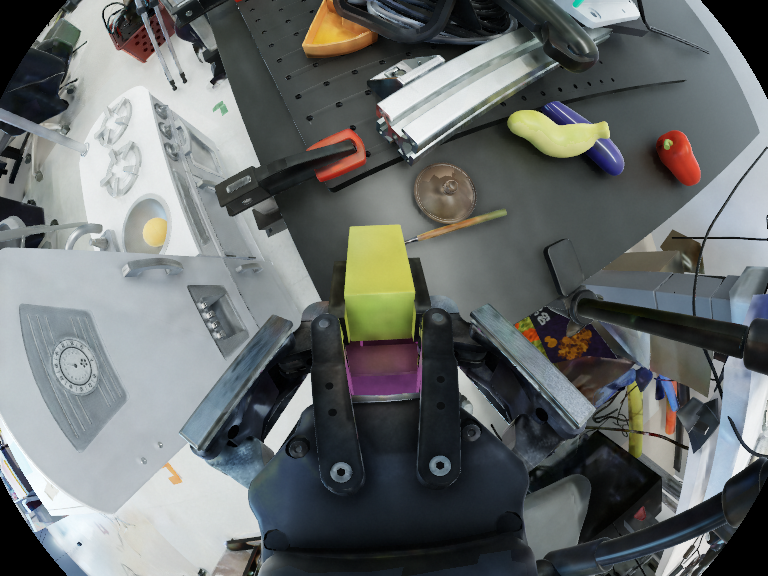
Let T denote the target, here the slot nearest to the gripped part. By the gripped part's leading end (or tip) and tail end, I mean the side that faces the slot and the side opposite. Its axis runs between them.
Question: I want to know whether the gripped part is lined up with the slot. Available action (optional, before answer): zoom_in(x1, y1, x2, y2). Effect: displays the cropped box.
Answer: zoom_in(300, 230, 460, 390)
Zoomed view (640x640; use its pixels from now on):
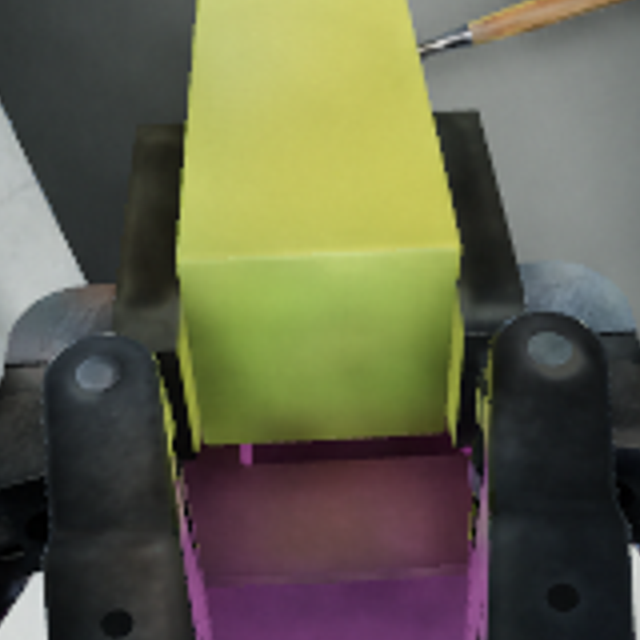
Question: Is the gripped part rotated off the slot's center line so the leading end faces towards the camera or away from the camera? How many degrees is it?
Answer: Away, 5°
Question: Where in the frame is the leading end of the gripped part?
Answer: (314, 274)
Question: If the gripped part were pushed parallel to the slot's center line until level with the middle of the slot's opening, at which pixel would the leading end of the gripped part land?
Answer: (315, 306)
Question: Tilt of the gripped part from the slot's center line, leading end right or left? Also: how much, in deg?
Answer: 0°
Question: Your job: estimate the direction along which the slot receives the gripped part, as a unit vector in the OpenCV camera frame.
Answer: [0.02, 0.82, 0.57]
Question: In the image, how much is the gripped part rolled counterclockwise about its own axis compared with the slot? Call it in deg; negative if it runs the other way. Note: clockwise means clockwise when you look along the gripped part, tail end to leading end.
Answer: 1
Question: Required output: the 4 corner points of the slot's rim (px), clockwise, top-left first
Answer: (247, 190), (432, 182), (487, 452), (240, 465)
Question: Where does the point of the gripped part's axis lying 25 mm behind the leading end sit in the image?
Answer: (309, 124)
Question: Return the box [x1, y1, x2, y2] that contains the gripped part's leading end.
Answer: [202, 143, 448, 448]
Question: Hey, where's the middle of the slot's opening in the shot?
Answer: (350, 303)
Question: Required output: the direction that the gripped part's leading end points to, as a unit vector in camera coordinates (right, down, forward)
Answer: [0.01, 0.77, 0.64]
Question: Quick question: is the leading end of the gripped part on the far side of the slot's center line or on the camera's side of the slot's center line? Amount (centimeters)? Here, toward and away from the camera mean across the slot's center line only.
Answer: 0.0 cm
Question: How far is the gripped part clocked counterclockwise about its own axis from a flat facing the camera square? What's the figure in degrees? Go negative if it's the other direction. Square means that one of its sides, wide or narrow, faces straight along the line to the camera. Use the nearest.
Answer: 1
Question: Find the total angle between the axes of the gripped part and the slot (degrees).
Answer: 5°
